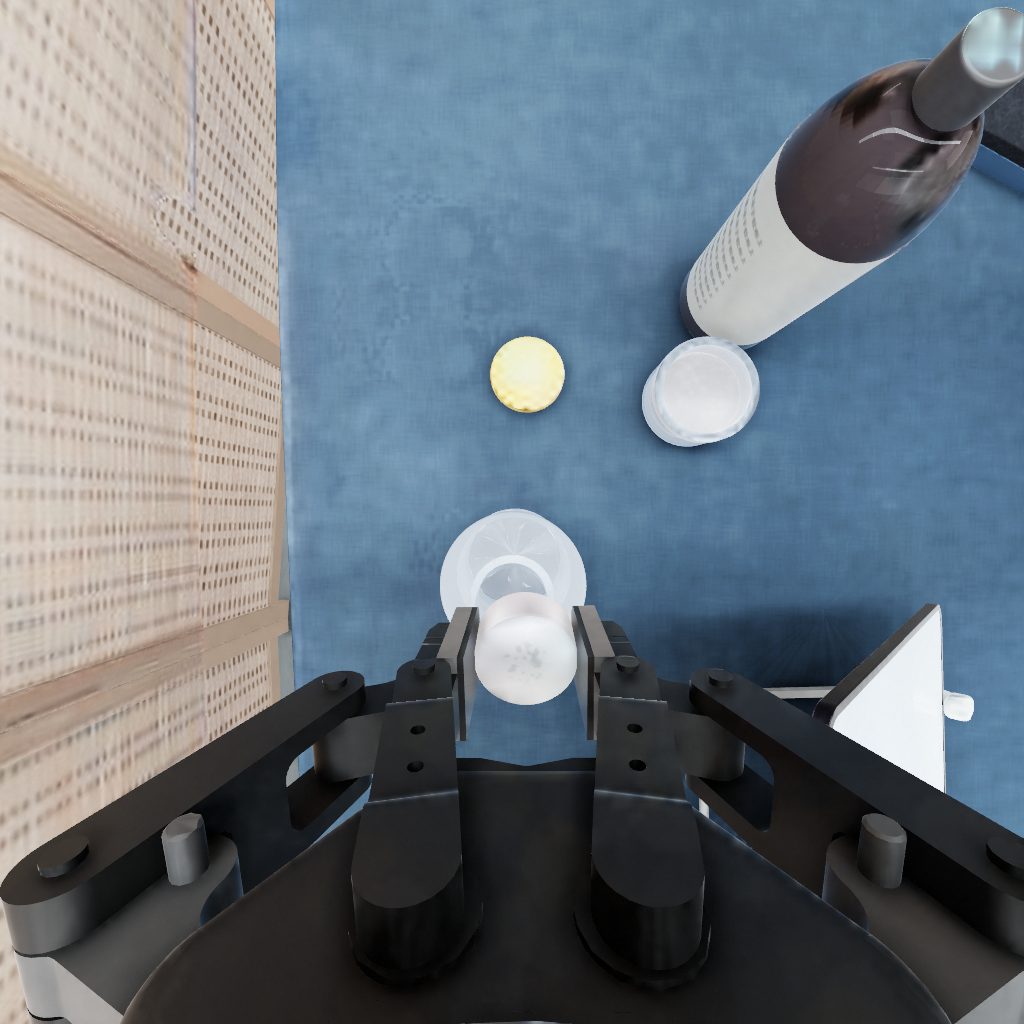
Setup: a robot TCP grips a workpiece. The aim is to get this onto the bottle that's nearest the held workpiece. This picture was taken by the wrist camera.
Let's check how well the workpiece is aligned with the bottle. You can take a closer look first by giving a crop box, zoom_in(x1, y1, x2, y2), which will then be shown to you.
zoom_in(420, 530, 610, 720)
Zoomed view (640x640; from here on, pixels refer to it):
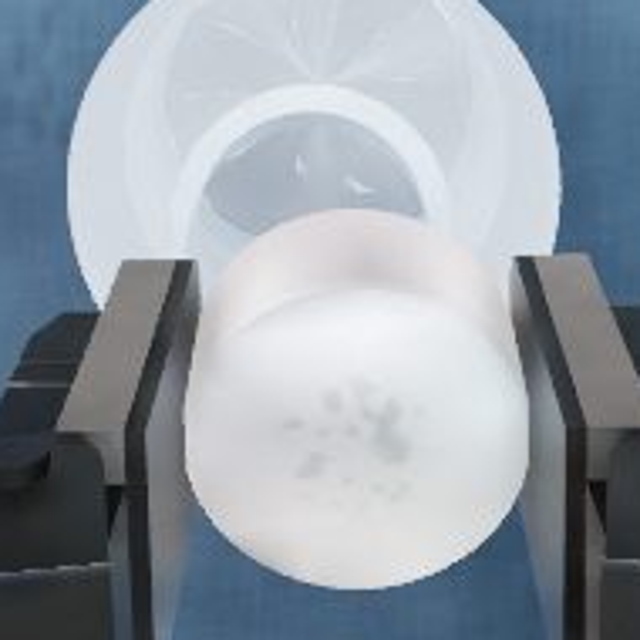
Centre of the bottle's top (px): (310, 226)
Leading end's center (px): (354, 354)
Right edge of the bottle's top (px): (454, 226)
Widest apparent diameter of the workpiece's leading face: 321 px
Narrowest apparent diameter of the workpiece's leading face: 284 px
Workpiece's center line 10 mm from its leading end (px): (355, 413)
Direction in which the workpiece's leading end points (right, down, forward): [0.01, -0.28, 0.96]
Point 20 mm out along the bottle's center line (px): (308, 265)
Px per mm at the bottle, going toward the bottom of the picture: 9.1
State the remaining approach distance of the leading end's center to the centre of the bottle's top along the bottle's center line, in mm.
Hard to tell when looking along the axis: roughly 18 to 38 mm. A side view would help.
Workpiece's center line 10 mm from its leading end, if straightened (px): (356, 385)
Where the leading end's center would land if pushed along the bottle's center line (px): (351, 289)
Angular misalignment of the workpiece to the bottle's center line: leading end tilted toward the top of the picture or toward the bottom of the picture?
Up
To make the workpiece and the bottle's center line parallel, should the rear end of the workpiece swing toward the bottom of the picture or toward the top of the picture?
Up
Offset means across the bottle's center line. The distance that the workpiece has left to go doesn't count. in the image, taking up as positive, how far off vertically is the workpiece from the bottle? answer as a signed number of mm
-7.0 mm
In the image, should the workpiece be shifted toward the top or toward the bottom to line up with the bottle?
Toward the top
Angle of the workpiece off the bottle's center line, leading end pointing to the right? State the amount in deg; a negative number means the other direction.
0
